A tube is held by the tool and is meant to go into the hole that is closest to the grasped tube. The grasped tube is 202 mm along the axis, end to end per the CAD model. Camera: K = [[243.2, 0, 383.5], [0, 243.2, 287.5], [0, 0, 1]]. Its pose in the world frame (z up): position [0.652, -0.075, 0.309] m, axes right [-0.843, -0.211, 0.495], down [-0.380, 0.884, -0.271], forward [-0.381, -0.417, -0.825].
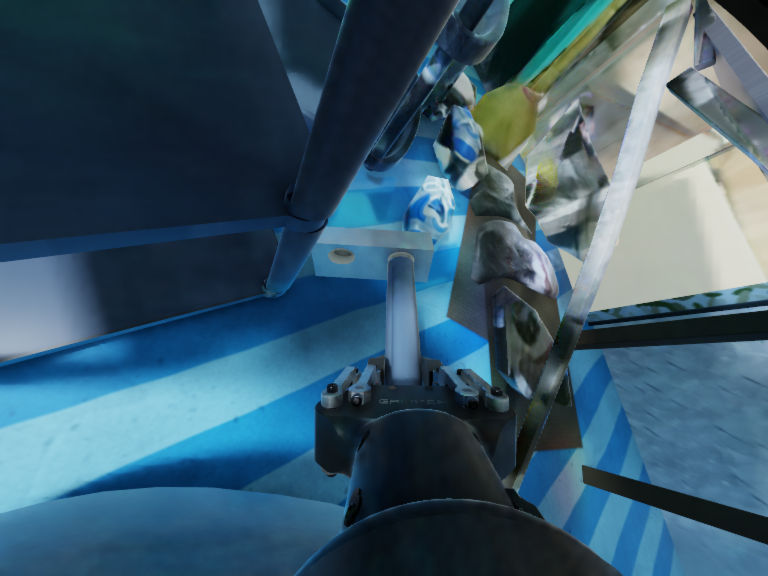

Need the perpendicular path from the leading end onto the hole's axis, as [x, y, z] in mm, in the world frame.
[-0.8, 0.0, 0.0]

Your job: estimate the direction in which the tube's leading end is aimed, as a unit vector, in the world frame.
[-0.02, -0.93, -0.36]

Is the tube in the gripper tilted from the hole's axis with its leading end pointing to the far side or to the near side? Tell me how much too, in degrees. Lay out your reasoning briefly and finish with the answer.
If it were straight, the tube would be seen about 36° from end-on
It's seen about 40° from end-on
Its rear end leans 40 - 36 = 4° to the far side, so its leading end points to the near side
Answer: near side, 4°

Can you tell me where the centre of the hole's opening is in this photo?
[400, 260]

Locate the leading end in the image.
[400, 263]

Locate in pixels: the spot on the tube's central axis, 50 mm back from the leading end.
[401, 292]

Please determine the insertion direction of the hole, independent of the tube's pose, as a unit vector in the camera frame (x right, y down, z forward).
[0.04, -0.66, 0.75]

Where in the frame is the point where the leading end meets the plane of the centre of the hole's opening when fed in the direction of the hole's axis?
[400, 259]
